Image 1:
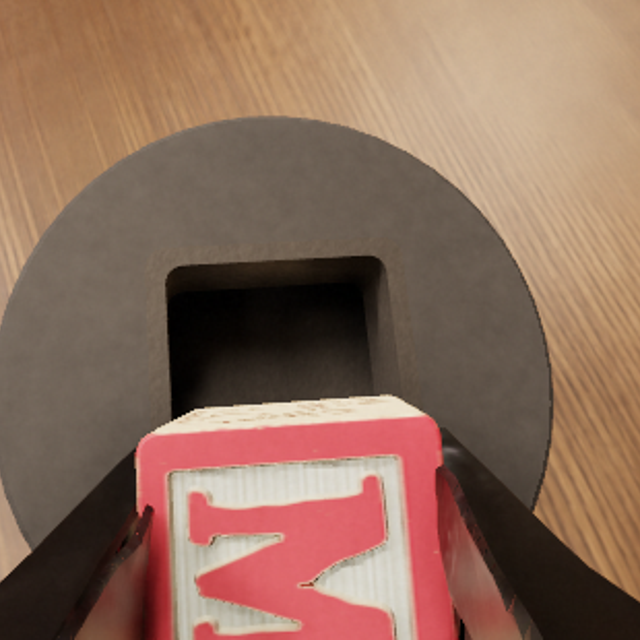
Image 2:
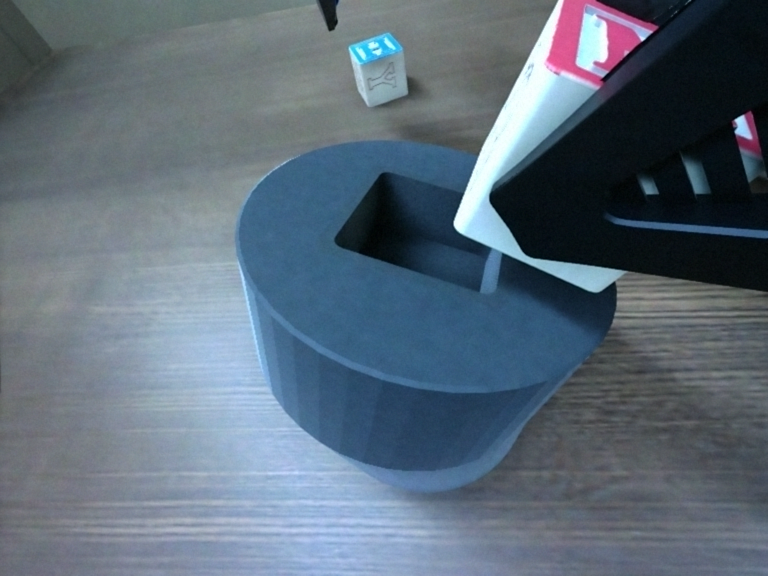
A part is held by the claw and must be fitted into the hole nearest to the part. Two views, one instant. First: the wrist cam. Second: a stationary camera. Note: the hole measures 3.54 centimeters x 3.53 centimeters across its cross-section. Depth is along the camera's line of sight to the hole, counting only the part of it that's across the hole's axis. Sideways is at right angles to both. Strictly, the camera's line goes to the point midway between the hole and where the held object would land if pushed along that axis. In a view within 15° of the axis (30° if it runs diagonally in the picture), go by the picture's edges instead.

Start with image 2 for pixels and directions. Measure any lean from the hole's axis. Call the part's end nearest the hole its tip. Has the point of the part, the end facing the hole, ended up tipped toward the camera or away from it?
Away from it

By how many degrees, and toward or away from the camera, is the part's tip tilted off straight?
9 degrees, away from the camera.

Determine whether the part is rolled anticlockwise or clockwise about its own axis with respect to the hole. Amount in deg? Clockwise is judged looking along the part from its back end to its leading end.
1° clockwise

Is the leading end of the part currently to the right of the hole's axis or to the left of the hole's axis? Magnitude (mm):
21 mm right

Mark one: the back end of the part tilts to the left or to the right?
right

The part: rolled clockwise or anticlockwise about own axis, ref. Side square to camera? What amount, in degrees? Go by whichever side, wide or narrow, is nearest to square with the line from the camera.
17° anticlockwise
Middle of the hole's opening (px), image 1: (286, 371)
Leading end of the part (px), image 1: (301, 516)
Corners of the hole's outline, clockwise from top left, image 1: (164, 266), (384, 254), (413, 480), (174, 505)
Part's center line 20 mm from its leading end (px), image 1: (298, 555)
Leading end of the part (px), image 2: (535, 212)
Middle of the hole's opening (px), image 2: (429, 223)
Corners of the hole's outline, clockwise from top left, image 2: (383, 170), (509, 206), (494, 297), (329, 244)
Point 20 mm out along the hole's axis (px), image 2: (451, 141)
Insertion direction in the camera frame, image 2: [-0.13, 0.69, 0.72]
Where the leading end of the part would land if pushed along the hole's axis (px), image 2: (515, 252)
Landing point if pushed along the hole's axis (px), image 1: (291, 514)

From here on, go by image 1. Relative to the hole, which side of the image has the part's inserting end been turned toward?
Right

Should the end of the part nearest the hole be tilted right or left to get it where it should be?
left
